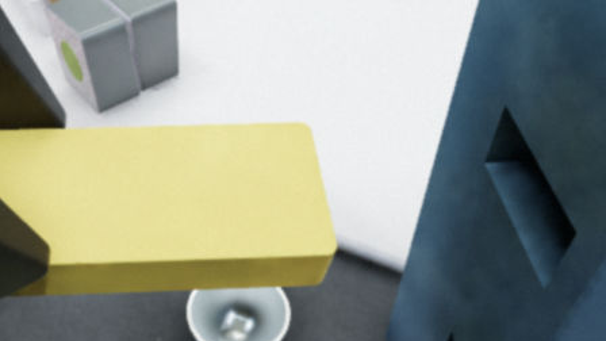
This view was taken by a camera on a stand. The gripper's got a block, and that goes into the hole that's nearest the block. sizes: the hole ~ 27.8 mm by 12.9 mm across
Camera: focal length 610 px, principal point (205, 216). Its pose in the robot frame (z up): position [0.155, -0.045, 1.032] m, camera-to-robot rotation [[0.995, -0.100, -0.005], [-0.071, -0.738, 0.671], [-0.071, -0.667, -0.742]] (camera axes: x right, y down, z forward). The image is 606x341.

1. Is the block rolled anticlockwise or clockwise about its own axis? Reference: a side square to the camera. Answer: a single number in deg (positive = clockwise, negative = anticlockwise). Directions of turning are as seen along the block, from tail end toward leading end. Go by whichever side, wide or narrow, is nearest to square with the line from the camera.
-34
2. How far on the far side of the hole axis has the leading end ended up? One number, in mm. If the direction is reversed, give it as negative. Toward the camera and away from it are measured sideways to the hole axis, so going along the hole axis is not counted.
-0.1
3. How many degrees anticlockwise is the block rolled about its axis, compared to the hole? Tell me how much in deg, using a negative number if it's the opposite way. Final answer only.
-10
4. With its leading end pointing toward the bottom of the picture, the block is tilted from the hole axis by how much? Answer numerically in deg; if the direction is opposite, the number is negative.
1
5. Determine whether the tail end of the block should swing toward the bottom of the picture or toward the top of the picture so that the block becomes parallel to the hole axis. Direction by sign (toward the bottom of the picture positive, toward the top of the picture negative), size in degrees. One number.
1
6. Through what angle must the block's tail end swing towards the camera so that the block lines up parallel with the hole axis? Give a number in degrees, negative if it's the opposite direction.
-6
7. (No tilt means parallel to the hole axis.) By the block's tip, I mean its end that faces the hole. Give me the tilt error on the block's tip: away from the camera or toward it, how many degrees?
Away from the camera, 6°
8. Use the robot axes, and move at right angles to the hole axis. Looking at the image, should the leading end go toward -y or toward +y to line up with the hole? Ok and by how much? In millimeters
-y, 0.3 mm
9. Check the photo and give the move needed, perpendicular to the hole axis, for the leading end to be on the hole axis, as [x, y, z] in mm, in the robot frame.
[0.0, -0.3, -0.4]
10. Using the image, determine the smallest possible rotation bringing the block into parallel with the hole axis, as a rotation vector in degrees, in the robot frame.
[0, -5, -3]
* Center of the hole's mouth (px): (523, 192)
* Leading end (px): (318, 201)
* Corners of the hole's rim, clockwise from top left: (505, 104), (576, 233), (544, 289), (484, 162)
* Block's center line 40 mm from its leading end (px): (64, 210)
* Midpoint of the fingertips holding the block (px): (34, 199)
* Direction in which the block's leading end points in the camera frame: [1.00, -0.04, 0.06]
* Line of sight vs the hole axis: 65°
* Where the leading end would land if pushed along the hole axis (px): (523, 189)
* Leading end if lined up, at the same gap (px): (319, 204)
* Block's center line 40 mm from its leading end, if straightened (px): (70, 215)
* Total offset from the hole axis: 0.5 mm
